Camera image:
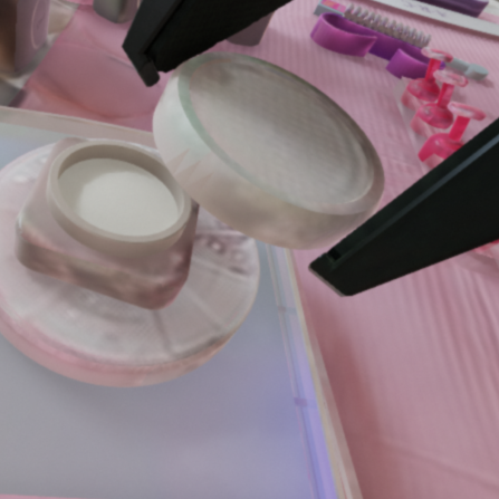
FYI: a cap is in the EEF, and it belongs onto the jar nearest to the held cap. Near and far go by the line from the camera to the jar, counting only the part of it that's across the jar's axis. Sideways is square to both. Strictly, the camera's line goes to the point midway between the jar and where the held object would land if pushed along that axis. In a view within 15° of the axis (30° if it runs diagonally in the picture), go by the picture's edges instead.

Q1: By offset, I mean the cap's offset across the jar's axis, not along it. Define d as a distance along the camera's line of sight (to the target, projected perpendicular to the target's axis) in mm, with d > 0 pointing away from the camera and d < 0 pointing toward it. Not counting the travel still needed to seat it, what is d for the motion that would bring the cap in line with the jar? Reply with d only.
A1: 3.4
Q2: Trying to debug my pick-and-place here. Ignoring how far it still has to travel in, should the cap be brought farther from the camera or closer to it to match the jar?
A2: Farther
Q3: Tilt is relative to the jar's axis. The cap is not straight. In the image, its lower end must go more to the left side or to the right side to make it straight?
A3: right
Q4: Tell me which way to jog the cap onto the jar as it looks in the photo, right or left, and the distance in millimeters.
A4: Left, 17.6 millimeters
